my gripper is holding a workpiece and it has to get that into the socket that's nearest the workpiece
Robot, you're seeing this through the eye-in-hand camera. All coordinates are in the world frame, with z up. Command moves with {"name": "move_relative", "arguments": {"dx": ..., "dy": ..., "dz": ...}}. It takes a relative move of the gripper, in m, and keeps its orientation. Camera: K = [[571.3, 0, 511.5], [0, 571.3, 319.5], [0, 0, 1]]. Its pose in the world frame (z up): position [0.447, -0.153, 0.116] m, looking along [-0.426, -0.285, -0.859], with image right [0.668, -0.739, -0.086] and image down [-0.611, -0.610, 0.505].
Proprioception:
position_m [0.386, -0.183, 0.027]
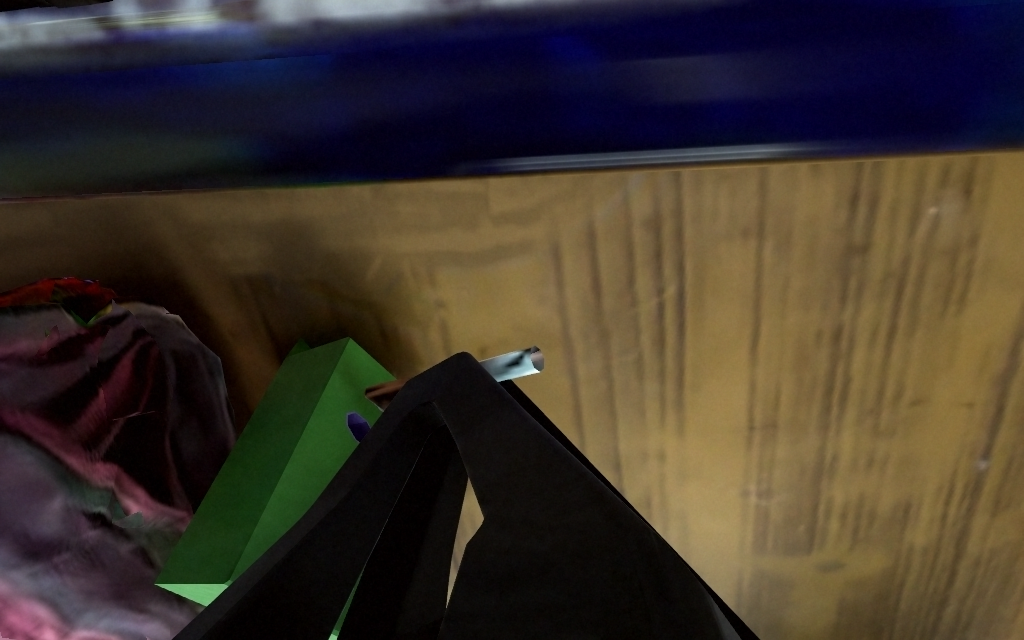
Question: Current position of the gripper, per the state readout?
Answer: [0.386, -0.183, 0.027]
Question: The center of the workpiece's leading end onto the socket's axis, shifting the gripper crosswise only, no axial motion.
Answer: {"name": "move_relative", "arguments": {"dx": -0.002, "dy": -0.002, "dz": 0.005}}
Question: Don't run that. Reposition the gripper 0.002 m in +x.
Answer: {"name": "move_relative", "arguments": {"dx": 0.002, "dy": 0.000, "dz": 0.000}}
